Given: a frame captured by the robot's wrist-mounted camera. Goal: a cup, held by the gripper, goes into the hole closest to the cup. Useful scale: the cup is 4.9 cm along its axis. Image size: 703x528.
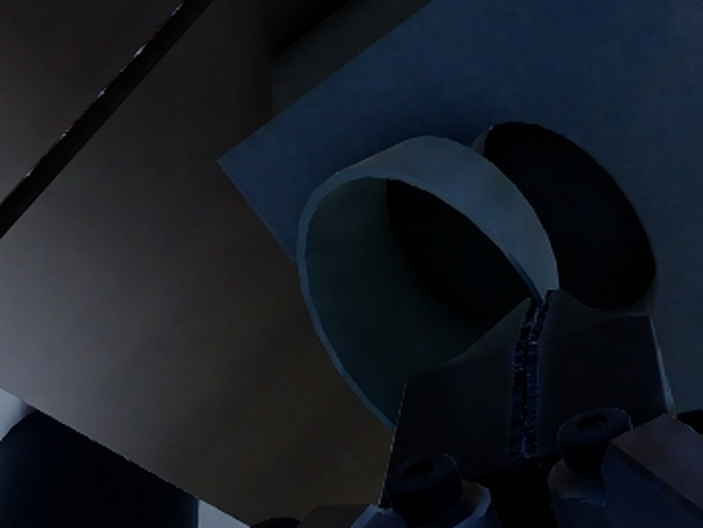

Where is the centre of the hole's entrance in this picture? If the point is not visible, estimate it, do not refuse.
[559, 237]

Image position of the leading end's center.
[471, 237]

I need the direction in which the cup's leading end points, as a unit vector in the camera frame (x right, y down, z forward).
[0.02, -0.20, 0.98]

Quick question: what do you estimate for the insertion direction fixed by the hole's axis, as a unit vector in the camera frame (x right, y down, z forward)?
[0.04, -0.14, 0.99]

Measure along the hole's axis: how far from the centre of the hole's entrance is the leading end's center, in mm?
Hard to tell when looking along the axis: probably 4 to 28 mm. A look from the side would settle it.

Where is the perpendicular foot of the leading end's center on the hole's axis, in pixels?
[556, 248]

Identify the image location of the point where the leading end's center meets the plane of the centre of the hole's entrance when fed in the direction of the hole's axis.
[478, 227]

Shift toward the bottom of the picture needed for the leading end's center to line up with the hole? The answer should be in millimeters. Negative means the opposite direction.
1.7

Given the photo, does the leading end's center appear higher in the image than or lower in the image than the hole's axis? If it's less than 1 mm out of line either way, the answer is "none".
Higher

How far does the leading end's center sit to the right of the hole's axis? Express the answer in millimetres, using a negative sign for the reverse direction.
-13.1

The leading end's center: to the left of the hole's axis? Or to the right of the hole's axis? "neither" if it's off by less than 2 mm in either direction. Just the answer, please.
Left

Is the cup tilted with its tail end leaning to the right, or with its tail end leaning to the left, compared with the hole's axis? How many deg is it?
2° right

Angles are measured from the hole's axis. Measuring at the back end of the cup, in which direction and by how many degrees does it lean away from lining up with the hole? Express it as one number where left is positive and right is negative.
-2°

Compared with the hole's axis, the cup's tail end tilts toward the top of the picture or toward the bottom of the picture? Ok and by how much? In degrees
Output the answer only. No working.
3° down

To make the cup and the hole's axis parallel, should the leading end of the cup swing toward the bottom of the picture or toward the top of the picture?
Down
